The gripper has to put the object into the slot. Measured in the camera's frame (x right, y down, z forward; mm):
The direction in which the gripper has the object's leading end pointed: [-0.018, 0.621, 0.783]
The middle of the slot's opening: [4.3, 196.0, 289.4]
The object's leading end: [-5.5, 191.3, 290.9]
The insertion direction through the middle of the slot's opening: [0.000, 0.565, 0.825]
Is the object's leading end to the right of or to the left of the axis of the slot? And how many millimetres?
Left, 9.9 mm

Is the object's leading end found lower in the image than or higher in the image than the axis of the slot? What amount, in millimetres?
Higher, 4.7 mm

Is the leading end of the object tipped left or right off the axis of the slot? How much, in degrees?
Left, 1 degree

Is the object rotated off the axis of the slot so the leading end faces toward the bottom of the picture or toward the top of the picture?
Down
